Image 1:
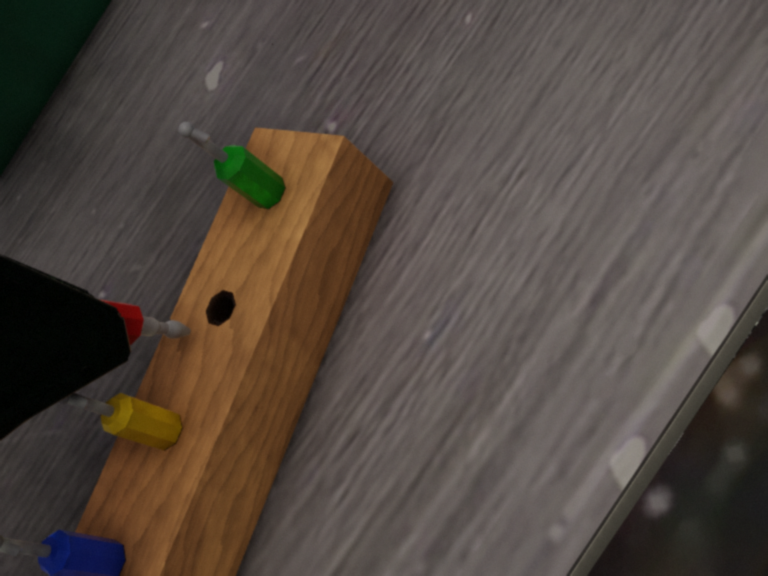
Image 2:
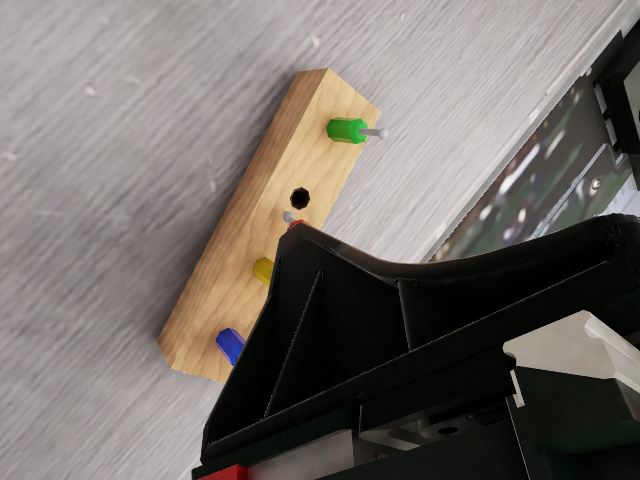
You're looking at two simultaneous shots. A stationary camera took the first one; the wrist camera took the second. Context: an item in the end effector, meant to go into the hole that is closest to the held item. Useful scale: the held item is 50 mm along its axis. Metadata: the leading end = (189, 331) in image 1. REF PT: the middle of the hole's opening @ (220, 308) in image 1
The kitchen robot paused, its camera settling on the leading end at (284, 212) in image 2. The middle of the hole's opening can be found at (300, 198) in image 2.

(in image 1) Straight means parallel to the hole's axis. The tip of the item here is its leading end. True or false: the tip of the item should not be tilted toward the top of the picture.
True

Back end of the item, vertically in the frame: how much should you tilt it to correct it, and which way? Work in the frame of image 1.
14°, up

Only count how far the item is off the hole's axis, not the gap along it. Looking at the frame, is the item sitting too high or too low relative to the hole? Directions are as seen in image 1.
Too low

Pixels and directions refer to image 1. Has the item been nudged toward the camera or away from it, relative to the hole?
Away from it

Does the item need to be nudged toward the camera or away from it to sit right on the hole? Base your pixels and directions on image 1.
Toward it
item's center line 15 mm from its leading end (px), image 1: (138, 325)
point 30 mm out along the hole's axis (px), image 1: (130, 259)
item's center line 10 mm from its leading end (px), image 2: (292, 223)
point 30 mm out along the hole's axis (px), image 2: (340, 212)
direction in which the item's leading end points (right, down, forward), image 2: [-0.36, -0.44, 0.82]
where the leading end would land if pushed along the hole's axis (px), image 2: (282, 211)
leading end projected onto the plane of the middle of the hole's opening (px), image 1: (195, 334)

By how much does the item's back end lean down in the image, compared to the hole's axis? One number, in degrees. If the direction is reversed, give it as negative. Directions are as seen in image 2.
14

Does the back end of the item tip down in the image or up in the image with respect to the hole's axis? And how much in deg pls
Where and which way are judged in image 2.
down, 14°

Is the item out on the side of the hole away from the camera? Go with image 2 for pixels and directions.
No

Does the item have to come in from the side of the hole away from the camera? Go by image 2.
No
